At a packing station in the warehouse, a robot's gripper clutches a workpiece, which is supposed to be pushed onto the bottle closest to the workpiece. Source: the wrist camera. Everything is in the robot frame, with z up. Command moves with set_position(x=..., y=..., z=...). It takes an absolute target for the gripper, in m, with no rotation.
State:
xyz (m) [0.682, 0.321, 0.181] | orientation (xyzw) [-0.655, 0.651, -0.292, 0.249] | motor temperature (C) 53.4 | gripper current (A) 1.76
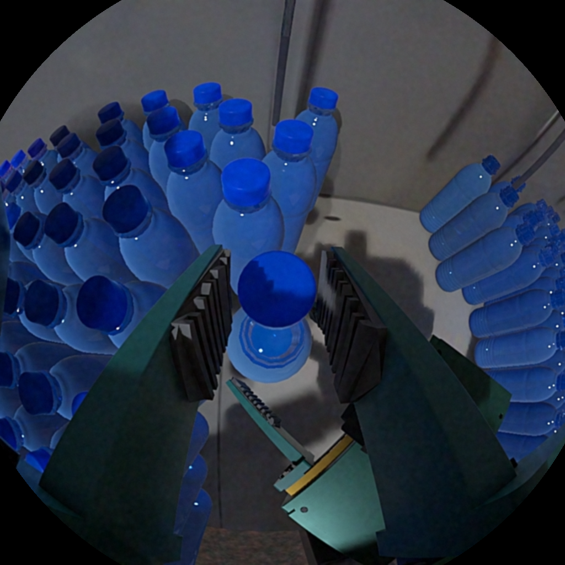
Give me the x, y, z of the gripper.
[0.682, 0.321, 0.181]
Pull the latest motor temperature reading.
53.4 C
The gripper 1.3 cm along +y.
set_position(x=0.682, y=0.334, z=0.181)
